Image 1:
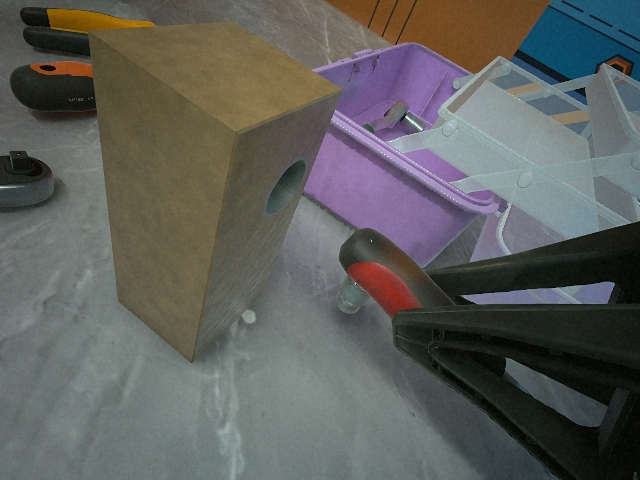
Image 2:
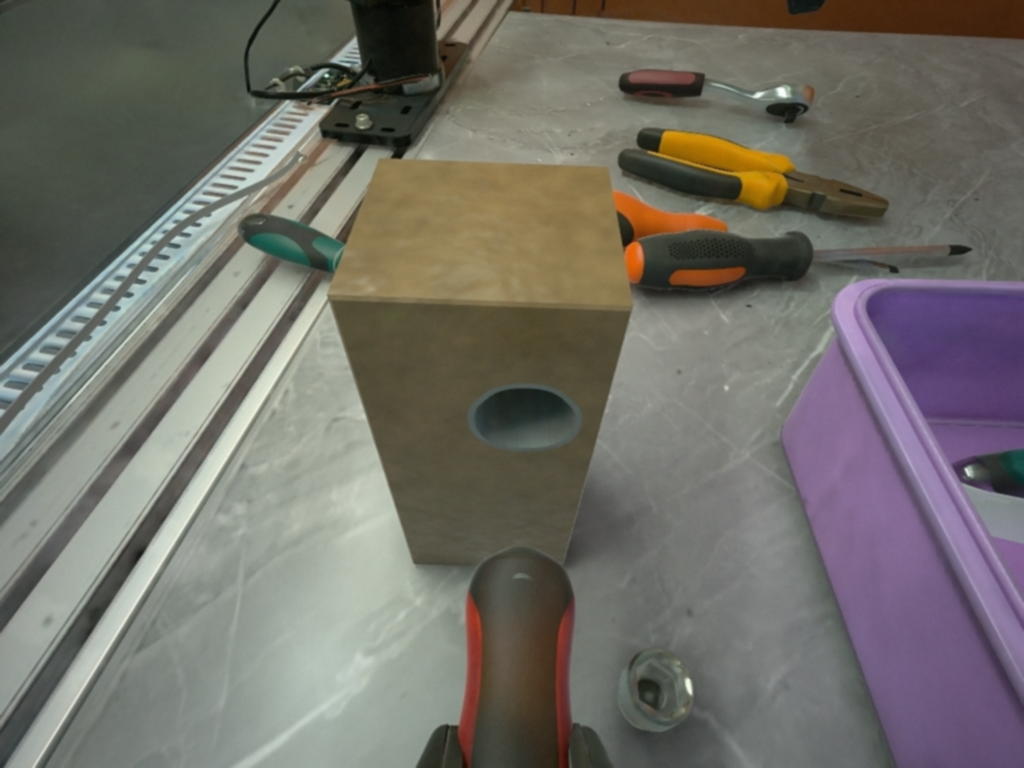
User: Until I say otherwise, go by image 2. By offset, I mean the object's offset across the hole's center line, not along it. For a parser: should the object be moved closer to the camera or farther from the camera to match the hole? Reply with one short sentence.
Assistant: It should be moved closer to the camera.
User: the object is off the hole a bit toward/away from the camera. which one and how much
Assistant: away, 2.5 mm
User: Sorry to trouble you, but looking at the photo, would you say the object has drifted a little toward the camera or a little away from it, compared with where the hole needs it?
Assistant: away
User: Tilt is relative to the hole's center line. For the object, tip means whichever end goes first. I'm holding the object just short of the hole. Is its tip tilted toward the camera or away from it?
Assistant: Toward the camera.
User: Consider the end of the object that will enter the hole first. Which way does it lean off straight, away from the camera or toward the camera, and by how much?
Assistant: Toward the camera, 12°
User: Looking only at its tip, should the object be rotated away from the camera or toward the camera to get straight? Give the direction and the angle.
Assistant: Away from the camera, 12°
